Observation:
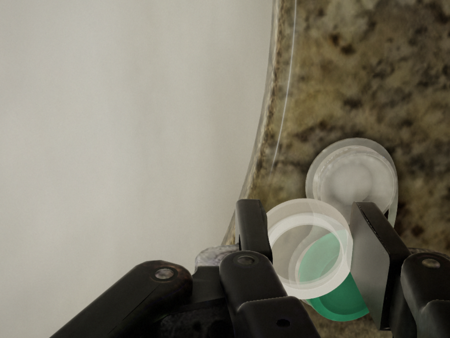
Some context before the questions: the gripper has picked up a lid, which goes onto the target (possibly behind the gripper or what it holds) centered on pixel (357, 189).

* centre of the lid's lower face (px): [301, 244]
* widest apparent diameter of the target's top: 83 px
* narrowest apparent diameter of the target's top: 73 px
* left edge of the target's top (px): [317, 191]
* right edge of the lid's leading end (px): [350, 243]
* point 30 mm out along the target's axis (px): [394, 227]
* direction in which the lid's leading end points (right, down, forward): [-0.03, -0.34, 0.94]
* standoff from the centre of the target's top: 8.8 mm
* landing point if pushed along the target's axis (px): [294, 232]
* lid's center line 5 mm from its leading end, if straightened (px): [305, 251]

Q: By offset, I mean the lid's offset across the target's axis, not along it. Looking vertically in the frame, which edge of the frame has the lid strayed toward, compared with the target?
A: The bottom edge

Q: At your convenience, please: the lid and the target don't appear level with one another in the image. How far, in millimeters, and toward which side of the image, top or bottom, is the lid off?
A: Toward the bottom, 14.3 mm

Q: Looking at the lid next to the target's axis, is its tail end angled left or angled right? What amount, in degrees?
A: 5° left

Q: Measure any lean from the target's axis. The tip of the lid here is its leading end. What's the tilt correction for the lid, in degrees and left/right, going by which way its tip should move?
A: 5° left

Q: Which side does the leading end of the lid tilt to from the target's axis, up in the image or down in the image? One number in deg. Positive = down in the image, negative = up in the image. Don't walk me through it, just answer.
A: -2
